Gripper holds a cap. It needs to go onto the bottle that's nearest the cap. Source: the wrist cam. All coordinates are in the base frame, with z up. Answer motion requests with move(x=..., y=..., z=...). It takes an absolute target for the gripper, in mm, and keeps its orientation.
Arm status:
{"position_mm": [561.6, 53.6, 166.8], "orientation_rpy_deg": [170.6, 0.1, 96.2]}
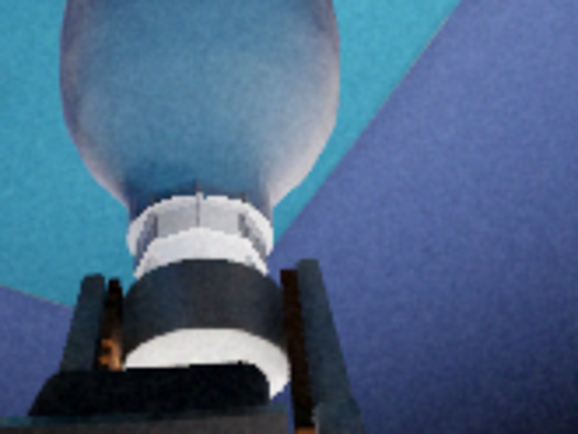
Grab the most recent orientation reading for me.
[170.6, 0.1, 96.2]

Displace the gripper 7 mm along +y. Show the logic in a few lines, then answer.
Now at [561.6, 53.6, 166.8]
Move by [0.0, 7.0, 0.0]
x: 561.6 + 0.0 = 561.6
y: 53.6 + 7.0 = 60.6
z: 166.8 + 0.0 = 166.8
Answer: move(x=561.6, y=60.6, z=166.8)
